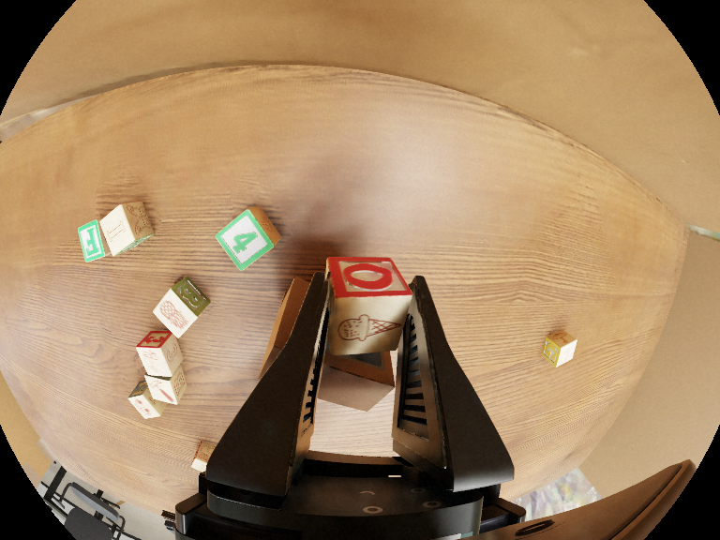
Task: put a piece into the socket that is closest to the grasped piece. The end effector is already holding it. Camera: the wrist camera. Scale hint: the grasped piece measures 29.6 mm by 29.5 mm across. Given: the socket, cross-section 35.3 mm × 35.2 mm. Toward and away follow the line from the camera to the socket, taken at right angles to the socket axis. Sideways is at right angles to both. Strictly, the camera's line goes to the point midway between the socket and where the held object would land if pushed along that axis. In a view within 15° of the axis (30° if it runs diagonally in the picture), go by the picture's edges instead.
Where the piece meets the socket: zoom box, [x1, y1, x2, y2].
[240, 250, 450, 460]
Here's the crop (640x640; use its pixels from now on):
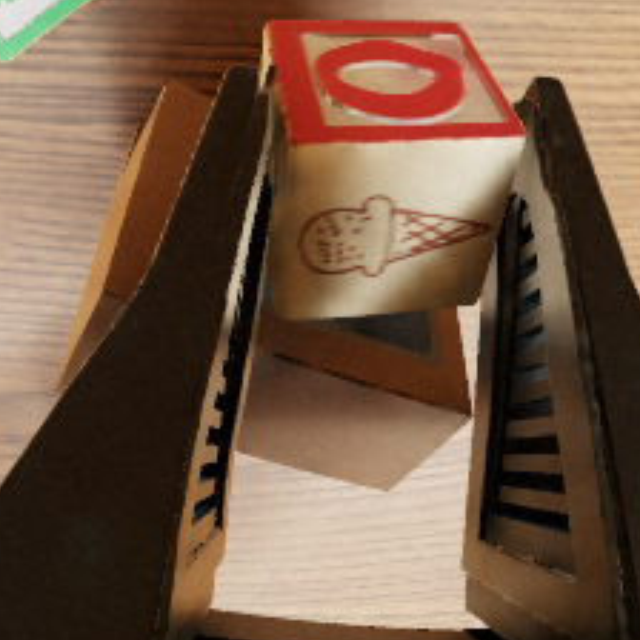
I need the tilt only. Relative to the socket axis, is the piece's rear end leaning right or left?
left
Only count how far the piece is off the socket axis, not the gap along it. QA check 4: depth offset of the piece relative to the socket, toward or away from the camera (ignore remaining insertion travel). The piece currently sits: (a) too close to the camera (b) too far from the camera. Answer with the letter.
a
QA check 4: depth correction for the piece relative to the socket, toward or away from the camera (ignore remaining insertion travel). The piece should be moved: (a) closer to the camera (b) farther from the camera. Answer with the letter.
b
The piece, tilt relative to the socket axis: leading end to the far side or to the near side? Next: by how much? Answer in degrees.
far side, 10°
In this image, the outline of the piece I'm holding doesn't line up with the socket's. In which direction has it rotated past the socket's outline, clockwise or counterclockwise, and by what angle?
Counterclockwise, 10°.
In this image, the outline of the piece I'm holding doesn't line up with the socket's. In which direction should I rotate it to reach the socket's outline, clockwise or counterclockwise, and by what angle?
Clockwise, 10°.
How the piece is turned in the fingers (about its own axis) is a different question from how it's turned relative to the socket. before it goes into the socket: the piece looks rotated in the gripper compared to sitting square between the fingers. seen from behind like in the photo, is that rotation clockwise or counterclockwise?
counterclockwise
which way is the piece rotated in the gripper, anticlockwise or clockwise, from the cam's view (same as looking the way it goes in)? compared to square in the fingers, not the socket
anticlockwise
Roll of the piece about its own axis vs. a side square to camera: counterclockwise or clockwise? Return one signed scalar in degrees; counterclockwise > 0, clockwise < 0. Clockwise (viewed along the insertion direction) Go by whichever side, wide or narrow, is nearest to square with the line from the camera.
18
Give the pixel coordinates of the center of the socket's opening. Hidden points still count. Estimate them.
(340, 252)
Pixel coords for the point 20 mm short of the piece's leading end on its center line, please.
(377, 136)
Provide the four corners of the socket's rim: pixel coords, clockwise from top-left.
(257, 154), (417, 220), (432, 357), (239, 291)
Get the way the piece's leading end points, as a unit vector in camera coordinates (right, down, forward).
[-0.12, 0.86, 0.50]
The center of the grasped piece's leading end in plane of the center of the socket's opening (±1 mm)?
no
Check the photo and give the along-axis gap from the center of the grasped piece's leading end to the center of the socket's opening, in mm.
15.5 mm
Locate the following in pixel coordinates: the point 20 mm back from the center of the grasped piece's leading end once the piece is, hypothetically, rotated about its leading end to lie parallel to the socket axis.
(431, 149)
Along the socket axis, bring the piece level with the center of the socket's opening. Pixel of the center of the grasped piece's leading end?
(314, 304)
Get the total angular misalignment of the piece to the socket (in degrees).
22°
